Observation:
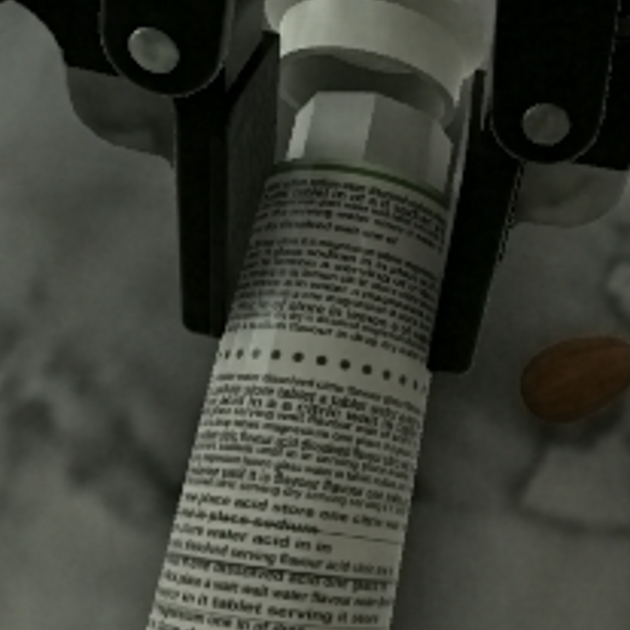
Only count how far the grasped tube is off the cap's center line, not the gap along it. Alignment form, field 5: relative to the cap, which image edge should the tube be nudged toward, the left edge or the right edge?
Left edge
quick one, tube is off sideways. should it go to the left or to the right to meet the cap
to the left
